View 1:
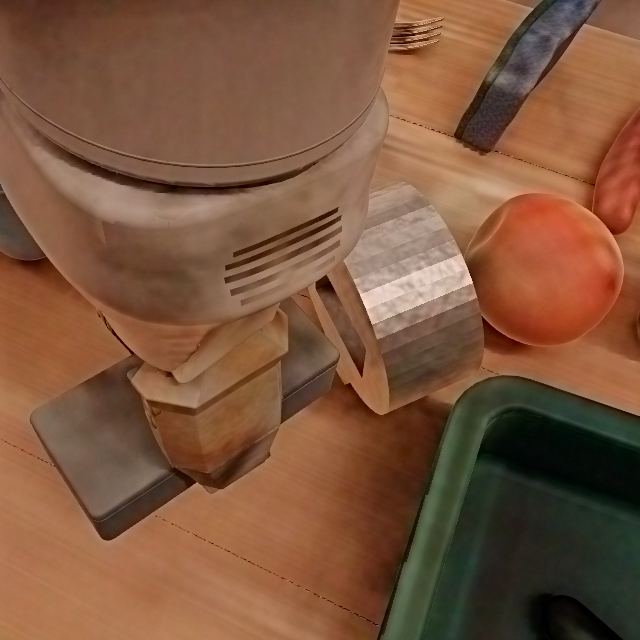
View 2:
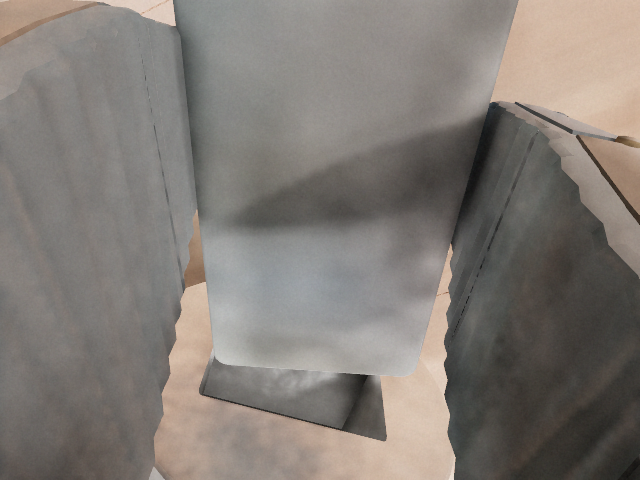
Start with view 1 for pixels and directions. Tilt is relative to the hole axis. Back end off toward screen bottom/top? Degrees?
Toward screen bottom, 9°
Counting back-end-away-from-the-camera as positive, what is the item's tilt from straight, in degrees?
-15 degrees
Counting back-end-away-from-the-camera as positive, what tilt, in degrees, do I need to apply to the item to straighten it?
15 degrees
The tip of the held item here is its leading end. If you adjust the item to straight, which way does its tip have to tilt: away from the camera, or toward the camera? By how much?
Toward the camera, 15 degrees
